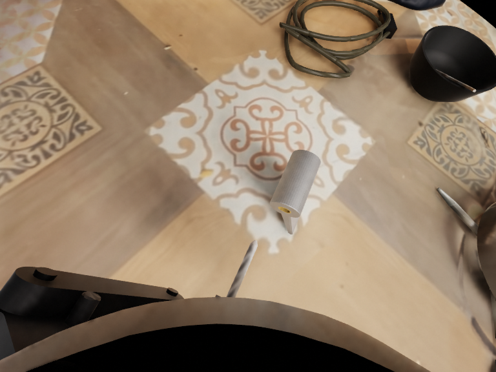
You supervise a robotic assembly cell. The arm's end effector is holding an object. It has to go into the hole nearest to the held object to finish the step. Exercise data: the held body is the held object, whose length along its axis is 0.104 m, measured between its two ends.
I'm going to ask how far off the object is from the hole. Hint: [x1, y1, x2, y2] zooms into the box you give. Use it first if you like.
[200, 160, 310, 270]
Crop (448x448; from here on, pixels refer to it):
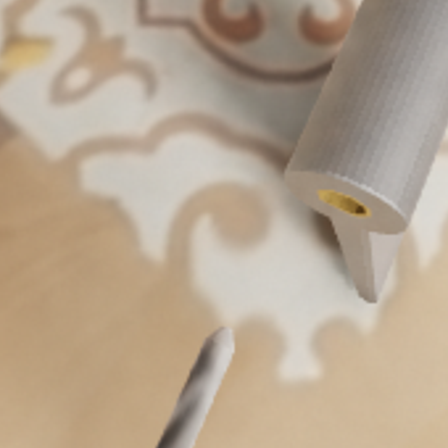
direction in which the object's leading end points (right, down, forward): [0.42, -0.86, 0.28]
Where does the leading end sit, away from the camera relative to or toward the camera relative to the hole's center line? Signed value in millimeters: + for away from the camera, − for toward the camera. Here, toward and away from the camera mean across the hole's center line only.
-2.3
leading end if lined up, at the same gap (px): (280, 355)
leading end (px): (227, 328)
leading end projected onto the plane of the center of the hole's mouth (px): (294, 177)
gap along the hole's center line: 28.8 mm
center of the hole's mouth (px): (344, 203)
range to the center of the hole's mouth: 16.5 cm
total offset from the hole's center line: 10.1 mm
